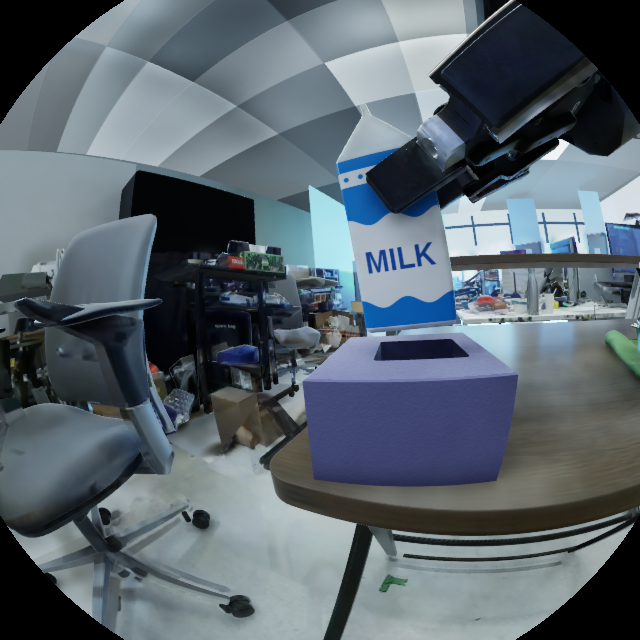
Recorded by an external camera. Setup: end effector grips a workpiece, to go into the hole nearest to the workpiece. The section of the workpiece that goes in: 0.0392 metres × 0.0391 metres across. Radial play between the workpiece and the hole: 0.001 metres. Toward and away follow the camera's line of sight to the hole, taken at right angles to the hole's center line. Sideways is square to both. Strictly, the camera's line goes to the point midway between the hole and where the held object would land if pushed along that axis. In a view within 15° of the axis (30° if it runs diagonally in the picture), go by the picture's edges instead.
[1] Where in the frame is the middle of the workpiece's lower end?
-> (414, 323)

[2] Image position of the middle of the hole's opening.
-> (419, 348)

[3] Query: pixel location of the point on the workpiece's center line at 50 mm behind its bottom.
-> (397, 219)

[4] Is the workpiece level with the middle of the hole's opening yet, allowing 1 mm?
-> no

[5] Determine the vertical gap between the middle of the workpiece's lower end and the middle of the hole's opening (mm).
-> 12.2 mm

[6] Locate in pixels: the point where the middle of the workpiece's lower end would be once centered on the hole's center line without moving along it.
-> (418, 323)

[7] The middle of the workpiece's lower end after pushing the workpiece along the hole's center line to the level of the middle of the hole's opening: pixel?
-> (415, 348)

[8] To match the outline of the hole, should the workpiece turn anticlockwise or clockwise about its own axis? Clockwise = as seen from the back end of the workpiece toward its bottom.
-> anticlockwise

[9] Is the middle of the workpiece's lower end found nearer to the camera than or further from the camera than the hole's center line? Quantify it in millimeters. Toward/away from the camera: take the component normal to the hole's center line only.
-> further, 0.2 mm

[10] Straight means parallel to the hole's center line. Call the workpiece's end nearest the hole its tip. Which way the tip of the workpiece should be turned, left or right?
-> It should be turned to the left.

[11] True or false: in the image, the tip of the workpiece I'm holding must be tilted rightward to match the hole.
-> False

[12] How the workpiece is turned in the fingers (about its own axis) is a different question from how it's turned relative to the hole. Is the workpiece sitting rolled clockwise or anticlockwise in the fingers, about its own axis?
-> anticlockwise

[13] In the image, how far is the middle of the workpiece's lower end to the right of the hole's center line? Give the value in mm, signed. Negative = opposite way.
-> -2.0

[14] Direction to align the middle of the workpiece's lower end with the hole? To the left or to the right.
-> right

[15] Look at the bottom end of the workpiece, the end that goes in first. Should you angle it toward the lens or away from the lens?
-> toward

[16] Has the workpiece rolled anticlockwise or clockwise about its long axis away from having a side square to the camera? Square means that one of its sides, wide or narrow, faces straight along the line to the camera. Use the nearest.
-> clockwise
